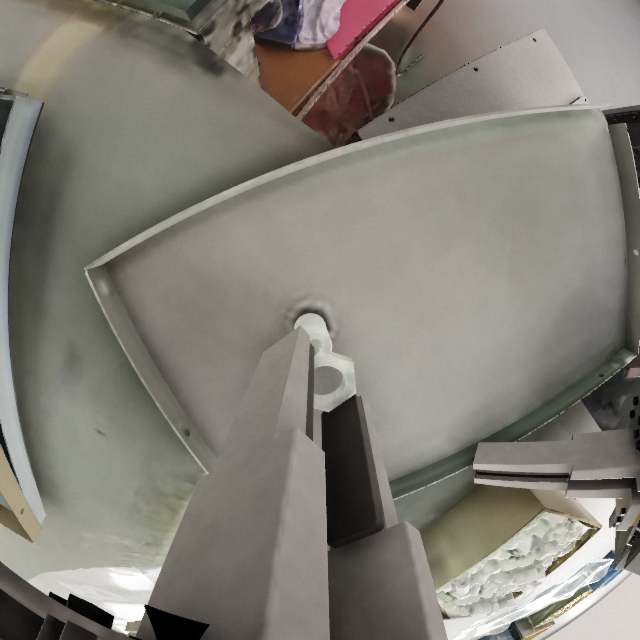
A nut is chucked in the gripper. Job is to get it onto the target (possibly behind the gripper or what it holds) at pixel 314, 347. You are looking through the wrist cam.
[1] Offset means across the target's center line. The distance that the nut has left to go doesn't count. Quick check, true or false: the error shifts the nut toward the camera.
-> False
